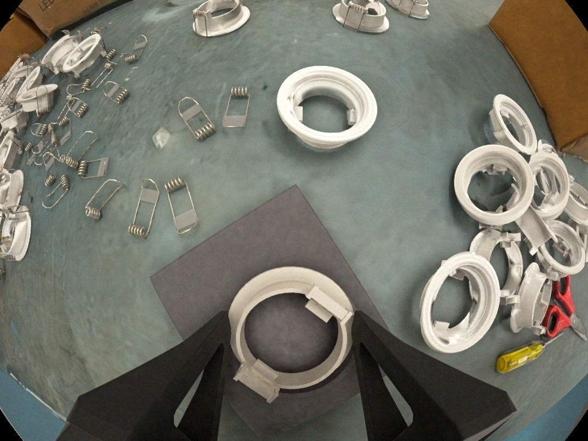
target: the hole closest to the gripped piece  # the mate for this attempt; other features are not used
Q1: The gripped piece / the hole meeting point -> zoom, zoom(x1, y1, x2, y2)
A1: zoom(170, 191, 420, 441)
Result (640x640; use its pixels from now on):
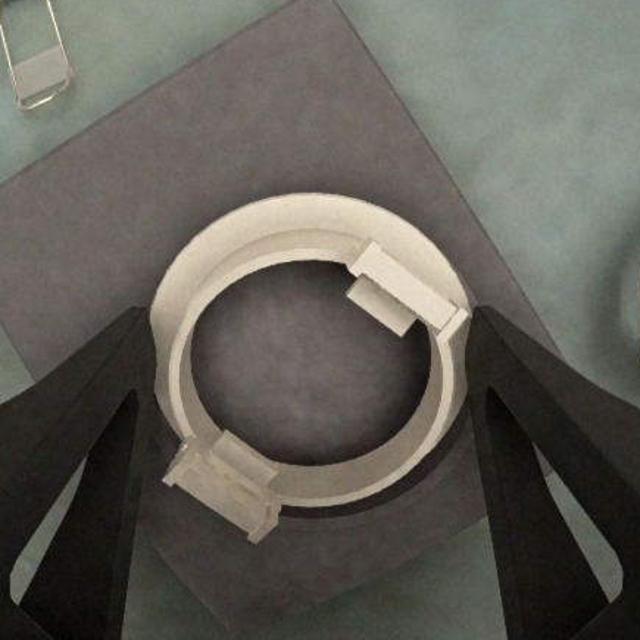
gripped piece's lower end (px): [310, 355]
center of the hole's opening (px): [313, 380]
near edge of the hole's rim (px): [314, 219]
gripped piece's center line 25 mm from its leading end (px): [311, 402]
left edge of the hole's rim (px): [150, 374]
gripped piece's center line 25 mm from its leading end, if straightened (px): [310, 399]
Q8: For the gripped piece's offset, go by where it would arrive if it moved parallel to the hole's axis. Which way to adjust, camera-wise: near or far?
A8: Far.
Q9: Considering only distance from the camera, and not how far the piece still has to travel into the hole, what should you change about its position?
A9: Move it farther from the camera
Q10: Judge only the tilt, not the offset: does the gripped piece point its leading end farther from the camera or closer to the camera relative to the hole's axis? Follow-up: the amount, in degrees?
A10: closer, 1.3°
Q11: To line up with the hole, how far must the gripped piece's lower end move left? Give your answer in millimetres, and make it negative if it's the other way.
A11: -0.6
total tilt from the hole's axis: 1.3°
